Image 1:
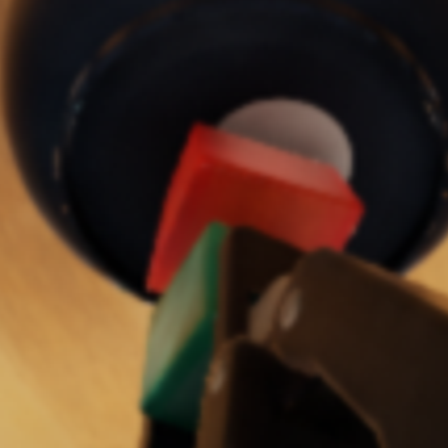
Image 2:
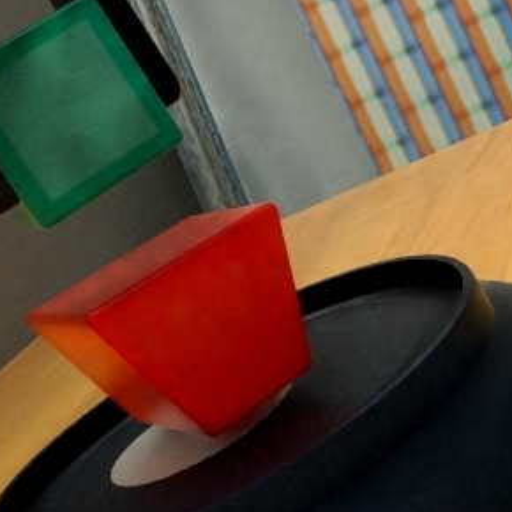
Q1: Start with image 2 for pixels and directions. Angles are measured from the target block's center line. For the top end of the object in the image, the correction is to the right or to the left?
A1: right
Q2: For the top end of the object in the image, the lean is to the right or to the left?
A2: left
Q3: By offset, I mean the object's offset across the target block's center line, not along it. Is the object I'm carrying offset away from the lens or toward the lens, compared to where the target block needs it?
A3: It's offset toward the lens.
